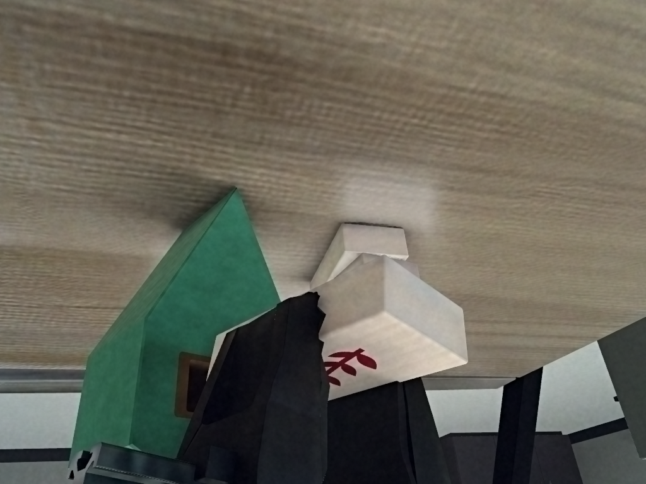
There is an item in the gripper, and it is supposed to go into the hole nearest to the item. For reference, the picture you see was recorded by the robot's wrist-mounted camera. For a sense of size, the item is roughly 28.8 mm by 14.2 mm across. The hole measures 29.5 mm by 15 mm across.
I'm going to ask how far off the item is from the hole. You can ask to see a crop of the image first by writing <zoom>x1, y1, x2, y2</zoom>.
<zoom>110, 84, 510, 484</zoom>
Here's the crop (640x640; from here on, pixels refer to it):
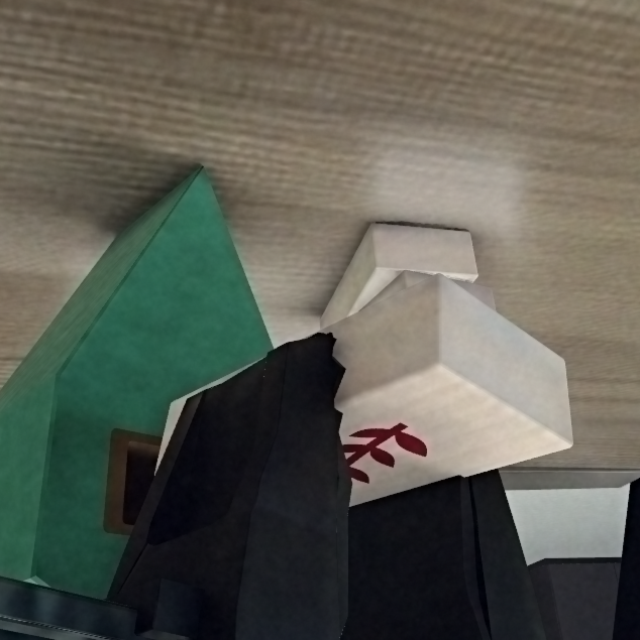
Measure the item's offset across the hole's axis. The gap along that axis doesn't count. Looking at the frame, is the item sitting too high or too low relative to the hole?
Too high
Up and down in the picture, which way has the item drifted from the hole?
Up
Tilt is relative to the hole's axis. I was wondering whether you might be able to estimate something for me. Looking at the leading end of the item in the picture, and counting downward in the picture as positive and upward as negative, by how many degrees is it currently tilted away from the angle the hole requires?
-2°
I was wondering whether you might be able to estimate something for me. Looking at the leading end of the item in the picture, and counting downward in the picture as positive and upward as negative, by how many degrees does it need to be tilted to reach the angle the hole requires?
+2°
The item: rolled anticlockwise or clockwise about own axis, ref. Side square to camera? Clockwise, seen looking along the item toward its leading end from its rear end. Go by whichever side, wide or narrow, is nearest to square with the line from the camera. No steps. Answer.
clockwise
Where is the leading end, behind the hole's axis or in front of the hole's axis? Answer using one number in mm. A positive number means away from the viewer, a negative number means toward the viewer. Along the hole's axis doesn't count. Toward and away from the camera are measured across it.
-2
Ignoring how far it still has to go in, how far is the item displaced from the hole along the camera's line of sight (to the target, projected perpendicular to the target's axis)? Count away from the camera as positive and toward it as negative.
-2 mm
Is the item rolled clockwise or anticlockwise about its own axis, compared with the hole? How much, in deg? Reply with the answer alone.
clockwise, 10°
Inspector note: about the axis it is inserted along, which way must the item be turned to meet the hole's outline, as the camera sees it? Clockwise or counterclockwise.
counterclockwise
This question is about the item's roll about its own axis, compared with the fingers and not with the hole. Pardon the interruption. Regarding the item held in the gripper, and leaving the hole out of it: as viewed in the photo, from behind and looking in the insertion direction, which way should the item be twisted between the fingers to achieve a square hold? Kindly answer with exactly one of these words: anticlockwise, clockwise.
anticlockwise
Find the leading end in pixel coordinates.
[228, 466]
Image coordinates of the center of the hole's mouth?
[194, 492]
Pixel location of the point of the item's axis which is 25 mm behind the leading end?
[324, 430]
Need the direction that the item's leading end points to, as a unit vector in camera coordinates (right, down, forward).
[-0.70, 0.39, 0.60]
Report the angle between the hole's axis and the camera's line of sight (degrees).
37°
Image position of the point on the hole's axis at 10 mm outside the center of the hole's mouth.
[226, 479]
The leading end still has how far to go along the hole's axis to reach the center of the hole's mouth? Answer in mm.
14 mm
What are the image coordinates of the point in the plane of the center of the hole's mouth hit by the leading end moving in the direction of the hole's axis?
[183, 485]
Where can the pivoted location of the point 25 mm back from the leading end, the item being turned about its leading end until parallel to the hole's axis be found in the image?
[322, 426]
